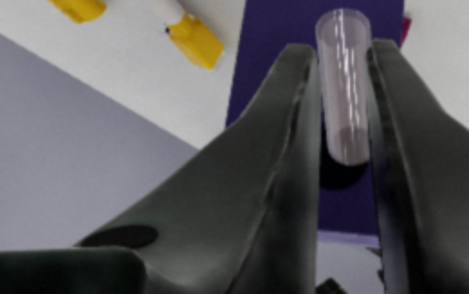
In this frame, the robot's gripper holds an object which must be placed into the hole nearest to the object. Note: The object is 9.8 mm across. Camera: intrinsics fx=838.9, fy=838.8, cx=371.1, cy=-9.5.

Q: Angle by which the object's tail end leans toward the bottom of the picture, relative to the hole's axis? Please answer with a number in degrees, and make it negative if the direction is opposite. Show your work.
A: Leading end at (352, 144)
30 mm back along its center line: (344, 45)
If it were straight, that would be at (352, 104)
The difference has a component of 62.2 px toward the top of the picture
At about 5.67 px/mm, that's 62.2 / 5.67 = 11.0 mm
Its tail end leans asin(11.0 / 30) = 22° that way, so its leading end points toward the bottom of the picture
=> -22

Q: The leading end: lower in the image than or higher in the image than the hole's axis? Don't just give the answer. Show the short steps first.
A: Leading end at (352, 144), hole at (334, 154)
Gap along the axis ≈ 5.3 mm
Pushed straight in, it lands at (352, 149)
Its miss has a component of 4.7 px toward the top of the picture
Scale that way ≈ 4.88 px/mm
Offset = 4.7 / 4.88 = 1.0 mm
=> higher

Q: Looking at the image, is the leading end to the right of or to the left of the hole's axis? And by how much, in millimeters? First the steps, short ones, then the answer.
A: Leading end at (352, 144), hole at (334, 154)
Gap along the axis ≈ 5.3 mm
Pushed straight in, it lands at (352, 149)
Its miss has a component of 17.9 px to the right
Scale that way ≈ 4.9 px/mm
Offset = 17.9 / 4.9 = 3.7 mm
=> 3.7 mm right

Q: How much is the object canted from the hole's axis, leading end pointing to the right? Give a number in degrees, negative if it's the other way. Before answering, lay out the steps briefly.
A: Leading end at (352, 144)
30 mm back along its center line: (344, 45)
If it were straight, that would be at (352, 104)
The difference has a component of 8.8 px to the left
At about 5.9 px/mm, that's 8.8 / 5.9 = 1.5 mm
Its tail end leans asin(1.5 / 30) = 3° that way, so its leading end points to the right
=> 3

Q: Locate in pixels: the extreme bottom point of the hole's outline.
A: (333, 190)

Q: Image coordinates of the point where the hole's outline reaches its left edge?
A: (299, 154)

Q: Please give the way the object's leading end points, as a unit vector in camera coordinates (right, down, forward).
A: [0.03, 0.70, 0.71]

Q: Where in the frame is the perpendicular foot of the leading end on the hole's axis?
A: (334, 148)
